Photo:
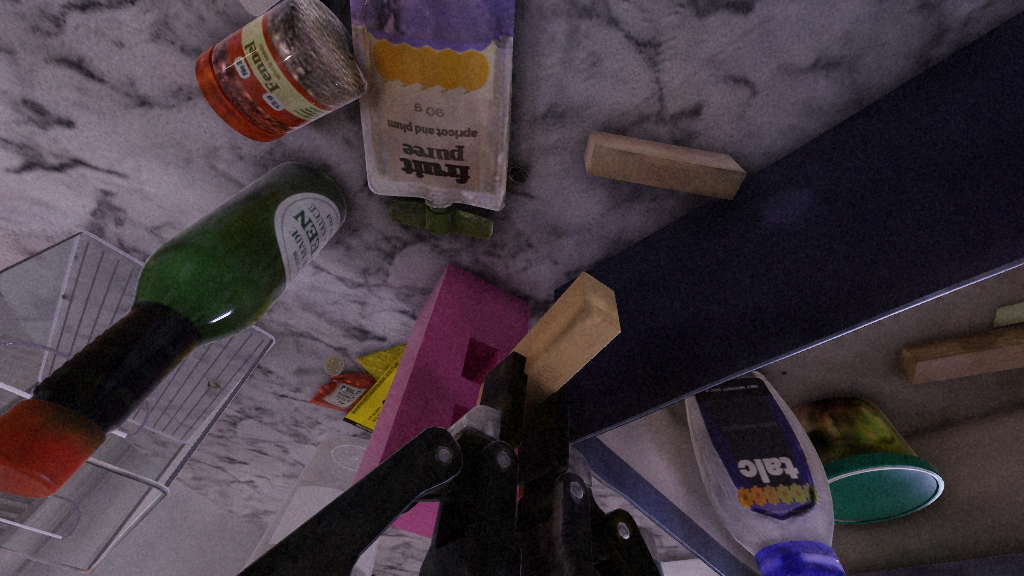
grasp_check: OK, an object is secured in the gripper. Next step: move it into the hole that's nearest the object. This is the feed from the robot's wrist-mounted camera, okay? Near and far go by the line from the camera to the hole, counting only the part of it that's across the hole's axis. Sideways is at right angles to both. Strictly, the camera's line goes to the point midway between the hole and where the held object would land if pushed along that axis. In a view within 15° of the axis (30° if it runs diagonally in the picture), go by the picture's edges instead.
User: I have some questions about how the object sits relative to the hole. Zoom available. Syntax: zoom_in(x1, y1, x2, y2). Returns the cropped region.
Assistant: zoom_in(390, 280, 650, 540)
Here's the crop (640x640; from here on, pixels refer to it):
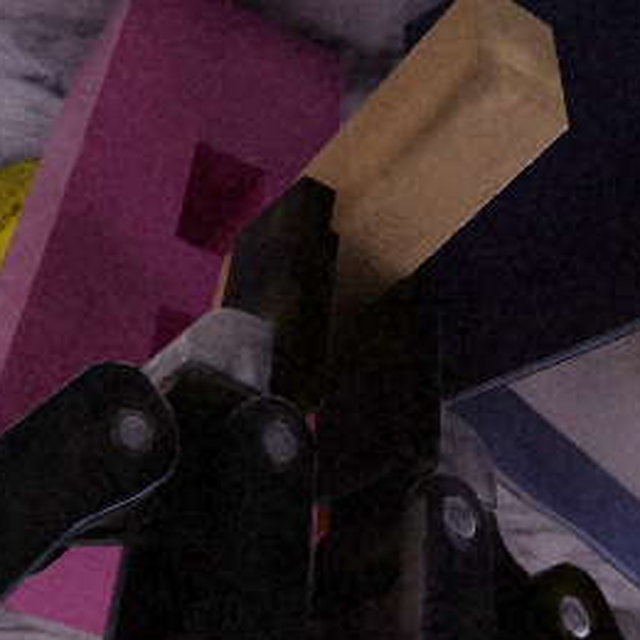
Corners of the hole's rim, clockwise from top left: [160, 303], [244, 337], [224, 478], [129, 443]
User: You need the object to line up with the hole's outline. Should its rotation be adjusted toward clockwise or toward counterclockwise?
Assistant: It should be adjusted toward counterclockwise.
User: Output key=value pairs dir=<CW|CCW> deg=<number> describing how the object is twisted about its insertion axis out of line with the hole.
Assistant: dir=CW deg=6
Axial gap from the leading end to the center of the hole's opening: 21.9 mm
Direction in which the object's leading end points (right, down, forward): [-0.54, 0.68, 0.50]
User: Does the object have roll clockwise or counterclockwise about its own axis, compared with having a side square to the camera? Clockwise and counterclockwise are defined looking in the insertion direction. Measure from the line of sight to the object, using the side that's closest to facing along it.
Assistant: Counterclockwise
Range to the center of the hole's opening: 20.3 cm
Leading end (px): [245, 328]
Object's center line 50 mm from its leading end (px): [412, 156]
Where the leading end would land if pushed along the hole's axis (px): [190, 383]
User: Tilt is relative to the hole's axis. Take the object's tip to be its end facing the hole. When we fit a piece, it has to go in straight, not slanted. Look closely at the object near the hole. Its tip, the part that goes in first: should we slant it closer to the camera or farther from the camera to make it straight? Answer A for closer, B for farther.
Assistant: B
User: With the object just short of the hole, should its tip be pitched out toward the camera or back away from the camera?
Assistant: Back away from the camera
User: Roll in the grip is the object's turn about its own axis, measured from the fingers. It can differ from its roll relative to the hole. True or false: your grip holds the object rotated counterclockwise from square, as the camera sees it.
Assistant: False
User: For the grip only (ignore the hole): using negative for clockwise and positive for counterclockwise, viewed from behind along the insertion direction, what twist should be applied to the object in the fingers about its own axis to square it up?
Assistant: 6°
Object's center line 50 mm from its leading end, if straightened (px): [404, 167]
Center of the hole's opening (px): [191, 386]
